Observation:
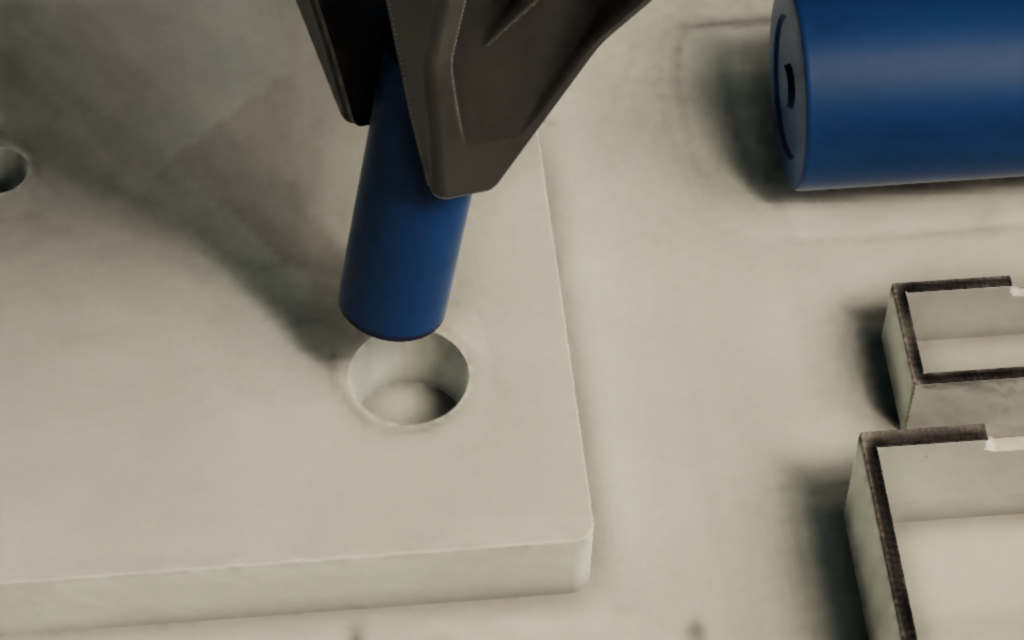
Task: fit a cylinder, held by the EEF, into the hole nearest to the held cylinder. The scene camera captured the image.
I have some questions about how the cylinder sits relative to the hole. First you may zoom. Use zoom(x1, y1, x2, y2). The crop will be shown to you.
zoom(210, 90, 600, 480)
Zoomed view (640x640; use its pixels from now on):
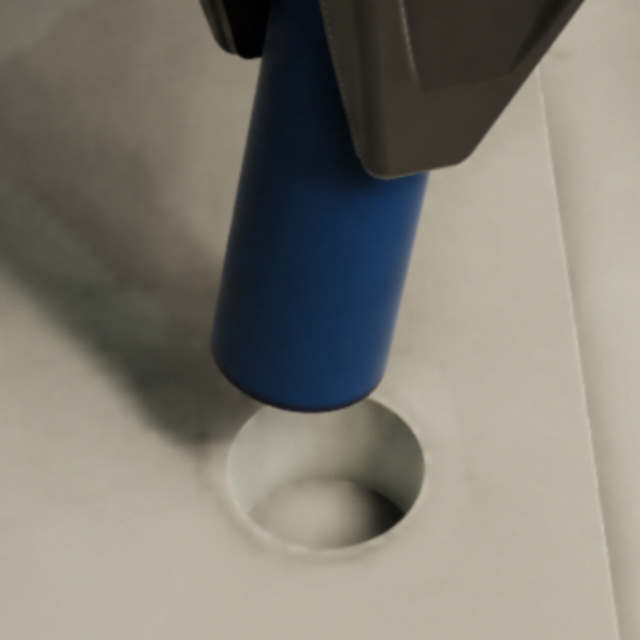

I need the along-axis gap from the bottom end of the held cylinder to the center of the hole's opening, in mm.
13.6 mm

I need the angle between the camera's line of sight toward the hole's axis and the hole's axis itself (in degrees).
36°

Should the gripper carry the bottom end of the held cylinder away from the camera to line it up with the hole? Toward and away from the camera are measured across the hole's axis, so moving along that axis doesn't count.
no

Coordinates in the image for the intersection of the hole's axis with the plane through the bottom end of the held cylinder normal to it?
[325, 375]

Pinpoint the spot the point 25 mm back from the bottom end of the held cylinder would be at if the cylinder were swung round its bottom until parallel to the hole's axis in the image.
[296, 169]

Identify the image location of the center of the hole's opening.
[326, 467]

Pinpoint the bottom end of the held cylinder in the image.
[298, 352]

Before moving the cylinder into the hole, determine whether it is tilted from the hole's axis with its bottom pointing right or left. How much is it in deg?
left, 9°

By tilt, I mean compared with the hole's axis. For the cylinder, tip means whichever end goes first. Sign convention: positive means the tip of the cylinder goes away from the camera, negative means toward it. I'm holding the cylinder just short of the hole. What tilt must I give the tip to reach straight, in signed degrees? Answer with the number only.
7

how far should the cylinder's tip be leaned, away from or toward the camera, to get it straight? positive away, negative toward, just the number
+7°

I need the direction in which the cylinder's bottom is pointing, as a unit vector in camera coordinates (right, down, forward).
[-0.17, 0.70, 0.70]

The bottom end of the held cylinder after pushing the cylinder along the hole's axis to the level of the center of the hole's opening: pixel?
[299, 444]

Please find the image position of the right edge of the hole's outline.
[423, 466]
